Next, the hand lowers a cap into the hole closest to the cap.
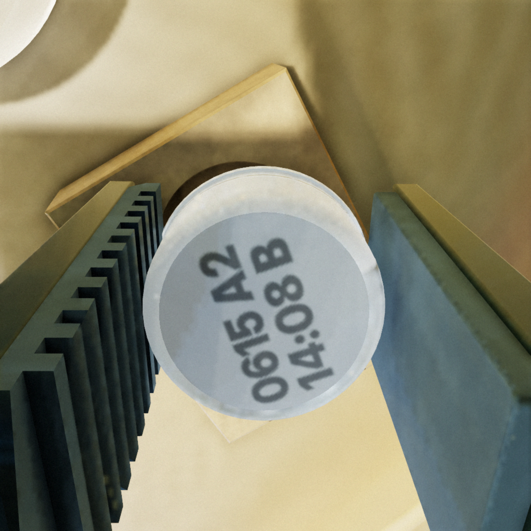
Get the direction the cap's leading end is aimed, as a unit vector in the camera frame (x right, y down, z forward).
[-0.02, -0.26, 0.97]
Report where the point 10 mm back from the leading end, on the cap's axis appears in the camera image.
(263, 291)
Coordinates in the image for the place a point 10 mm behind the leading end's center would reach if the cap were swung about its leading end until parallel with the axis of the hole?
(273, 301)
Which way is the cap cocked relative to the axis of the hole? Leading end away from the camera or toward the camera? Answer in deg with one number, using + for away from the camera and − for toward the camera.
+11.1
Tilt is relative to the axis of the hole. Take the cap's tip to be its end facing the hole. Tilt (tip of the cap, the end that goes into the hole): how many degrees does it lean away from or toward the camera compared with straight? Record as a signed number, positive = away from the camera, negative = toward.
11.1°
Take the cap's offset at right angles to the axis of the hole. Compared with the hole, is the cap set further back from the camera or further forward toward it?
Further forward
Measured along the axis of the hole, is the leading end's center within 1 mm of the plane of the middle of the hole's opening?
no
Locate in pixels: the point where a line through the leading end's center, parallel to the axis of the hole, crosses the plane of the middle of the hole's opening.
(240, 211)
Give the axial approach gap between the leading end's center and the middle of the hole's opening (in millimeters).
29.5
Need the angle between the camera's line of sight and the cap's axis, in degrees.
15.6
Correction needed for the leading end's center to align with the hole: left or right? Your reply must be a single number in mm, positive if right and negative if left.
-2.1
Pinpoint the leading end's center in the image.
(262, 271)
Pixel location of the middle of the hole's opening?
(238, 239)
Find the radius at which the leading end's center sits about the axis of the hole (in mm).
6.1
